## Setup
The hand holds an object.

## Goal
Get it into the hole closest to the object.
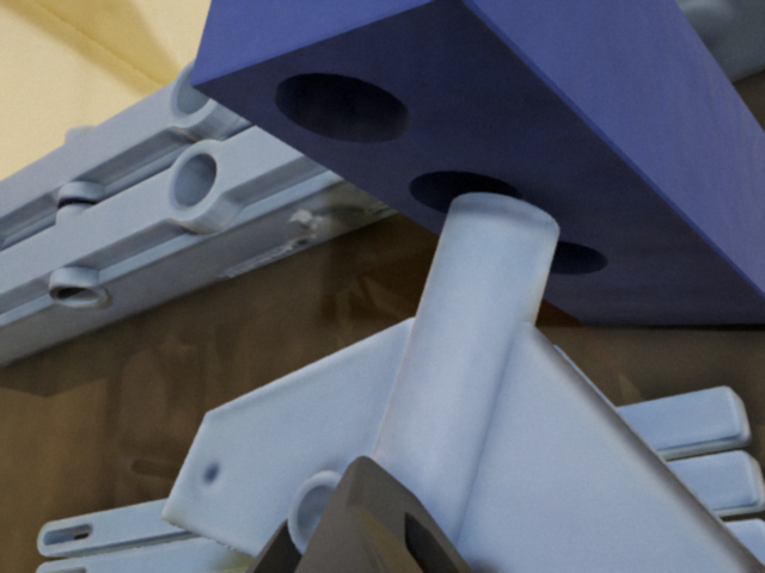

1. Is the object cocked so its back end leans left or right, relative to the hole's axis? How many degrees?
7° left
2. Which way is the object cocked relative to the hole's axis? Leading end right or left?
Right
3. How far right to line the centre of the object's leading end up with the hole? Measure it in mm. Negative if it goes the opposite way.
-8.5
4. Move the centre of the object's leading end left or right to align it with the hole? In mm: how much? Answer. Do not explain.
8.5 mm left
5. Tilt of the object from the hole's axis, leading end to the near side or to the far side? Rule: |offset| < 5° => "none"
none
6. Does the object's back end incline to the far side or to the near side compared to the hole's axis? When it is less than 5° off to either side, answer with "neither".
neither
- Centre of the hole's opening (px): (466, 196)
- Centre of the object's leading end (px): (505, 216)
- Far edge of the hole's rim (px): (464, 217)
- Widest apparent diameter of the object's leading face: 113 px
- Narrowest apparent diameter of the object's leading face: 42 px
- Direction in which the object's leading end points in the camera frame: [0.30, -0.92, 0.25]
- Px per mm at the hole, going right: 4.8
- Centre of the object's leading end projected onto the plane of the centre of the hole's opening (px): (507, 202)
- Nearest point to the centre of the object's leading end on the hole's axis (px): (464, 210)
